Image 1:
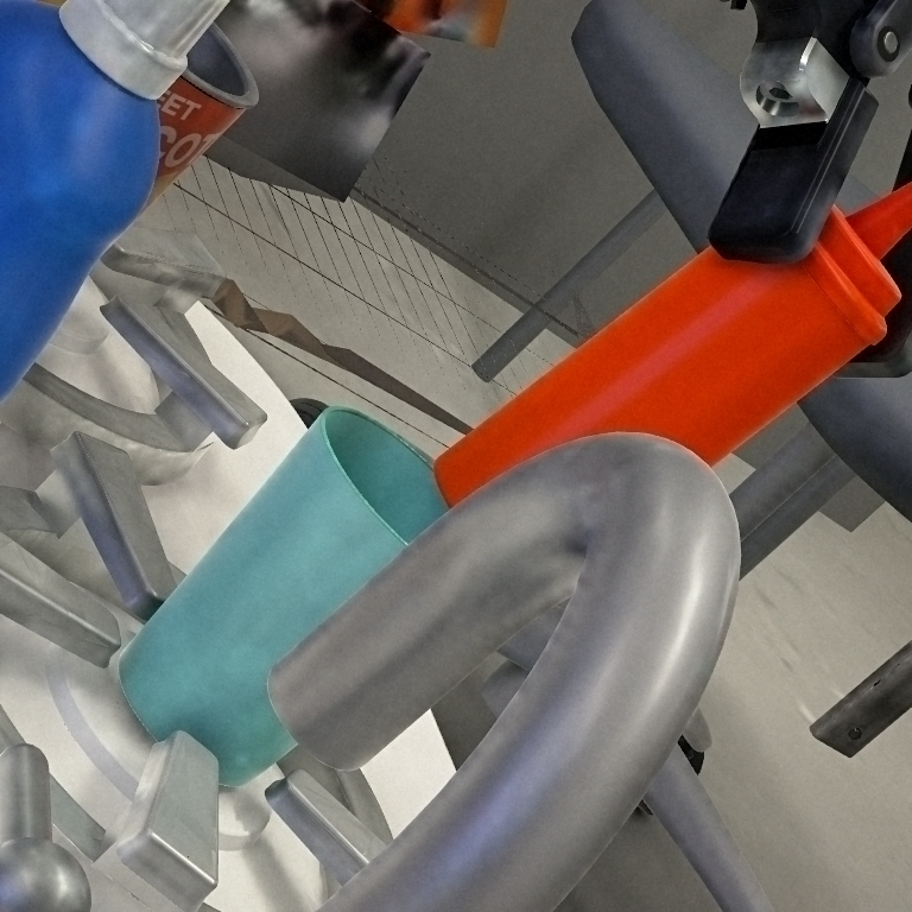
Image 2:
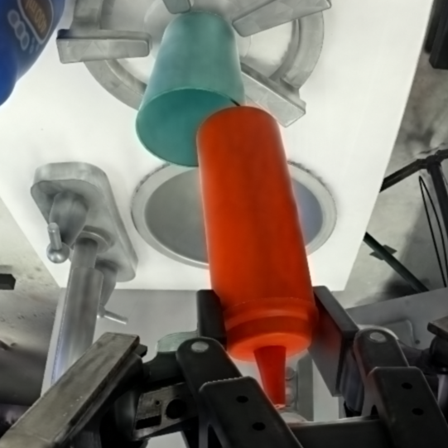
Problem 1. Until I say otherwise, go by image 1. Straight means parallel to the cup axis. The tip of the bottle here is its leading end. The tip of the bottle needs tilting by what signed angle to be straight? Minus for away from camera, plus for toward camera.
-4°
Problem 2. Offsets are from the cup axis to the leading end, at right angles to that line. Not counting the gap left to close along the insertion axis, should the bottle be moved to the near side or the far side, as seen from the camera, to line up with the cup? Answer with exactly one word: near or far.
near
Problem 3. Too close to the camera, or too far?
Too far.
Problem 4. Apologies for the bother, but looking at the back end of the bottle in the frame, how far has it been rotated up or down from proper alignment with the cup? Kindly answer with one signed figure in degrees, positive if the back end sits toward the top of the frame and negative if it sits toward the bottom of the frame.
-6°
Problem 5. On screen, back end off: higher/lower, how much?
Lower, 6°
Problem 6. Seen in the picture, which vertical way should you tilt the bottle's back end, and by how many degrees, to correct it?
Up, 6°
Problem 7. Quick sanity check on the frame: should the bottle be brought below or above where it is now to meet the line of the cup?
Above
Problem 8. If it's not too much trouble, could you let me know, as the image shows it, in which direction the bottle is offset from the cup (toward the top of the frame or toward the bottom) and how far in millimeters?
Toward the bottom of the frame, 14.8 mm
